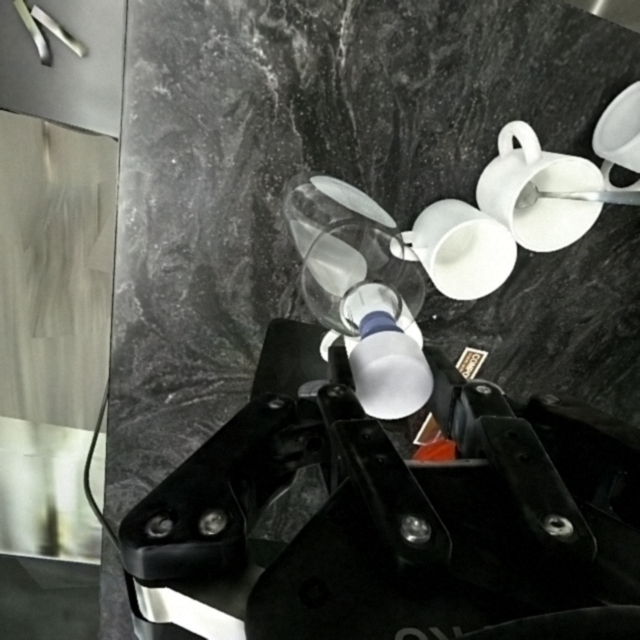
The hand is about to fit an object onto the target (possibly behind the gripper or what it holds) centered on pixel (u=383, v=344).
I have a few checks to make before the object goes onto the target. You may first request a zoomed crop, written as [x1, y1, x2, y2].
[340, 300, 460, 420]
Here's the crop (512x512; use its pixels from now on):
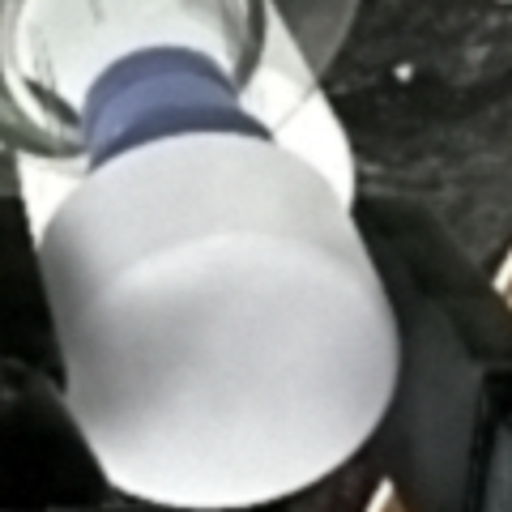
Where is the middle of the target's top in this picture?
[185, 191]
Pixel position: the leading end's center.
[193, 269]
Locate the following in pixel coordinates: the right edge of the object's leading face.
[351, 222]
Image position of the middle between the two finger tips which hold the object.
[192, 281]
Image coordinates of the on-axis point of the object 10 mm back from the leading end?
[213, 332]
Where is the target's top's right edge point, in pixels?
[286, 161]
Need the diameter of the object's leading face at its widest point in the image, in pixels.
327
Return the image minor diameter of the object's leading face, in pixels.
259
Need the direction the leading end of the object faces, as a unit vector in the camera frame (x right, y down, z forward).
[-0.05, -0.49, 0.87]
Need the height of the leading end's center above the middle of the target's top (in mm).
8.4
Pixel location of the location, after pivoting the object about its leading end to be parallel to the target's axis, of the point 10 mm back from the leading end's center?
[212, 332]
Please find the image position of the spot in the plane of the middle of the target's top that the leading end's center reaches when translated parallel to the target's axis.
[178, 221]
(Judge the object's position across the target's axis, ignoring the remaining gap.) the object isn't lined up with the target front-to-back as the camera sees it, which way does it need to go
forward, toward the camera
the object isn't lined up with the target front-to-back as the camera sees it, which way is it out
back, away from the camera
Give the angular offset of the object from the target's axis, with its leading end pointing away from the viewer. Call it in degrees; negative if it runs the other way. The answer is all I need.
0
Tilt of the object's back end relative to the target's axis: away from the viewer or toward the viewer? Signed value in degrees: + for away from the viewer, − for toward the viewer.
0
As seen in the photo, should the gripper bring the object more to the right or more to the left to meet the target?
It should bring it more to the right.
